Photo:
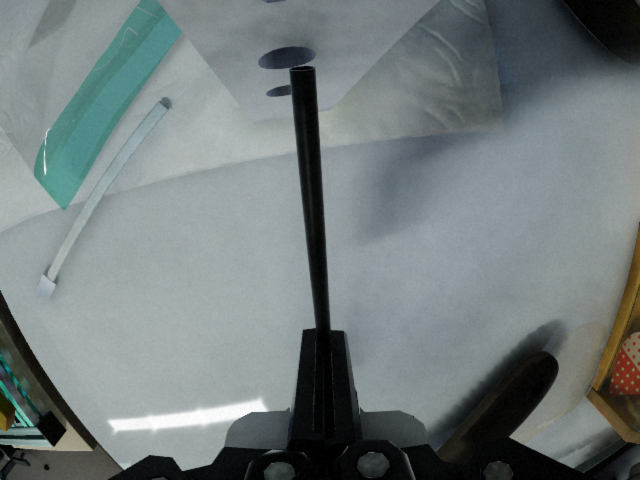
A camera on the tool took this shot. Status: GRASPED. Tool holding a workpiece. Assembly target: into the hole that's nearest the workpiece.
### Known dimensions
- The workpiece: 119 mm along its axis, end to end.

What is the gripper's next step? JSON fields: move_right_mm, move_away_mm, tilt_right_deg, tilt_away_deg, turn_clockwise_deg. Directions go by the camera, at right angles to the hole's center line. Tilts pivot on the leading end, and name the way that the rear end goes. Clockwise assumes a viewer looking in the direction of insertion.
{"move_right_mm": -1.8, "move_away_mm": -0.3, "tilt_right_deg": 5, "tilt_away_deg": -24, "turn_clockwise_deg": 0}
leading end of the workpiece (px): (302, 68)
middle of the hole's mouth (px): (287, 58)
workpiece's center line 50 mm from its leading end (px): (321, 310)
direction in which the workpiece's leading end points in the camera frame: [-0.06, -0.78, -0.63]
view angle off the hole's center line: 72°
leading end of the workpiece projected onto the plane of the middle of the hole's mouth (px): (300, 56)
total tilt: 25°
